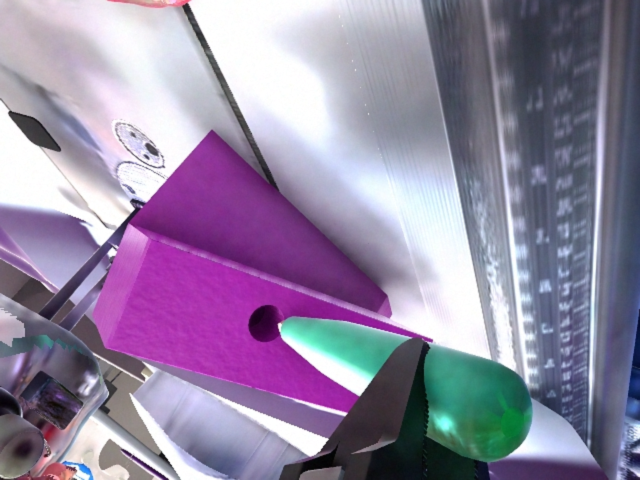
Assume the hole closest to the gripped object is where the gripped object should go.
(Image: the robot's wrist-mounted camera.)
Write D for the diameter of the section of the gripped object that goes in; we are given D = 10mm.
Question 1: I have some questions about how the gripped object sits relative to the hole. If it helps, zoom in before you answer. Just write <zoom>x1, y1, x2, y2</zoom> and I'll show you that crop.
<zoom>230, 280, 340, 390</zoom>
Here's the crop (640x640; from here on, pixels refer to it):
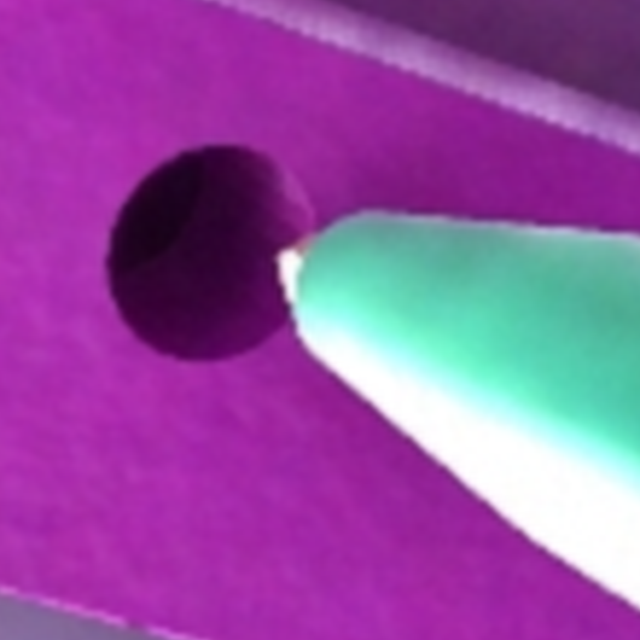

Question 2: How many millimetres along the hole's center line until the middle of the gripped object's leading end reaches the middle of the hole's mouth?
2.3 mm

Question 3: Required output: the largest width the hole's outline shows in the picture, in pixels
226 px

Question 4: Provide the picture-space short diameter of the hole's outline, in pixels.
202 px

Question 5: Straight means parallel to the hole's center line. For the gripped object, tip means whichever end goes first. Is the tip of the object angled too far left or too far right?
Too far left

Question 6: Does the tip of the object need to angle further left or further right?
Further right

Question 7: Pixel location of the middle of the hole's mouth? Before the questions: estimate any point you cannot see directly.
(213, 253)

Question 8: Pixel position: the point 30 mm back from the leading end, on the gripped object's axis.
(566, 375)

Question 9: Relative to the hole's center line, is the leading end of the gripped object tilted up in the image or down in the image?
Down

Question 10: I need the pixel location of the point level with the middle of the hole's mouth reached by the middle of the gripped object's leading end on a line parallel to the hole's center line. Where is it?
(272, 248)

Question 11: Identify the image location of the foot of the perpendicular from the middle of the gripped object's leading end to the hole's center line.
(228, 264)

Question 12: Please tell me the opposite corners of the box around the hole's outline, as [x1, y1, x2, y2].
[106, 144, 317, 362]

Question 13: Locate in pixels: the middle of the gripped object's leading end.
(288, 259)

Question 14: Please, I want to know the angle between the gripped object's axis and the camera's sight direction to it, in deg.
26.7°

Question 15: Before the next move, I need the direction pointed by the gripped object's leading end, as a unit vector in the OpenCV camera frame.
[-0.47, -0.06, 0.88]
